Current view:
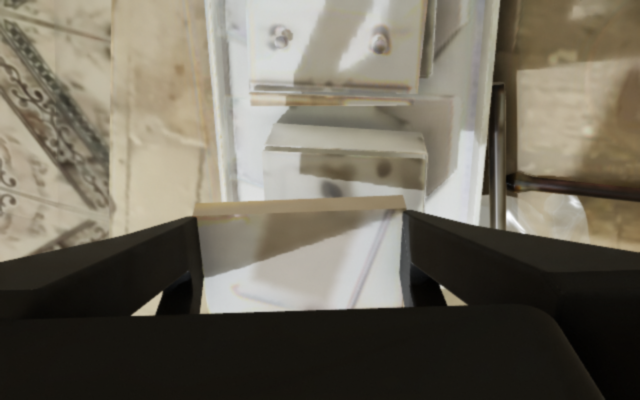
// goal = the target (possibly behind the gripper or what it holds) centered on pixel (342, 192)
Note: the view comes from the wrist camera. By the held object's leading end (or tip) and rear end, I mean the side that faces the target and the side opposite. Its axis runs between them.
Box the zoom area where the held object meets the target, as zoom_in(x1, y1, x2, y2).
zoom_in(140, 30, 500, 390)
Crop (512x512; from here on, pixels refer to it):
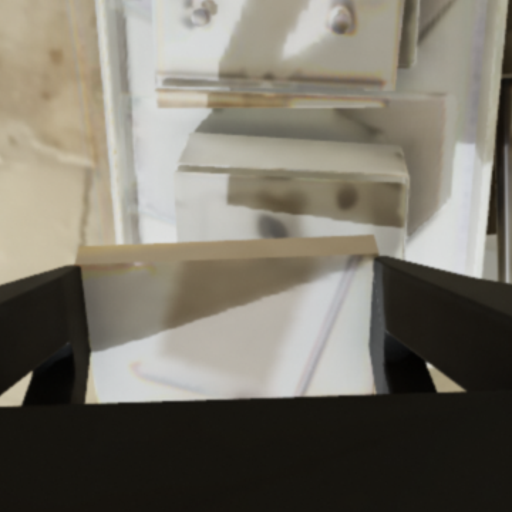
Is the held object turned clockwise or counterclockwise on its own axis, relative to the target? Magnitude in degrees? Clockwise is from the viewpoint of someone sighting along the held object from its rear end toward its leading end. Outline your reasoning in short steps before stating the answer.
Across its leading end, its midline runs from (92, 317) to (372, 301)
Matched to the target, that would run from (91, 315) to (372, 303)
So it's rolled about 1° counterclockwise
Answer: counterclockwise, 1 degree
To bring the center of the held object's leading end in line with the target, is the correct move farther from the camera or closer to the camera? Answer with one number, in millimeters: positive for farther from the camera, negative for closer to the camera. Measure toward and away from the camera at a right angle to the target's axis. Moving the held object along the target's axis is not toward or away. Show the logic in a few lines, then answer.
Leading end at (232, 309), target at (288, 231)
Gap along the axis ≈ 32.3 mm
Pushed straight on, it lands at (265, 231)
Its miss has a component of 8.3 px farther from the camera
Scale that way ≈ 4.57 px/mm
Offset = 8.3 / 4.57 = 1.8 mm
Answer: -1.8
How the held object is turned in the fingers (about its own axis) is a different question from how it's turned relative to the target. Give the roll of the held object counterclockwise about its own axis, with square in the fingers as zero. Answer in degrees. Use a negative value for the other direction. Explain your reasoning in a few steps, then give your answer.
Across its leading end, its midline runs from (92, 317) to (372, 301)
Square in the fingers, that would run from (91, 313) to (371, 306)
So it's rolled about 2° counterclockwise
Answer: 2
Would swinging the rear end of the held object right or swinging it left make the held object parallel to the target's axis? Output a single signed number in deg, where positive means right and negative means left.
-14
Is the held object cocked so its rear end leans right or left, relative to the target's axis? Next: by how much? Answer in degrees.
right, 14 degrees
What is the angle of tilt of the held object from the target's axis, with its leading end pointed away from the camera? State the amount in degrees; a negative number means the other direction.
-3
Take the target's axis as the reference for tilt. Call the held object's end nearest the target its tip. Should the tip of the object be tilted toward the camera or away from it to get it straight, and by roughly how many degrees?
Away from the camera, 3°
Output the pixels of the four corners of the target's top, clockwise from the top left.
(171, 171), (410, 181), (403, 291), (177, 276)
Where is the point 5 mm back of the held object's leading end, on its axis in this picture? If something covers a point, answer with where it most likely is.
(232, 328)
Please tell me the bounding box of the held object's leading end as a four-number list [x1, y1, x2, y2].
[79, 229, 374, 381]
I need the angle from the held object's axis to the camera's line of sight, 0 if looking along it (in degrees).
36 degrees
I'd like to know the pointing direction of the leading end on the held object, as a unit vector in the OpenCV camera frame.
[-0.03, -0.53, 0.85]
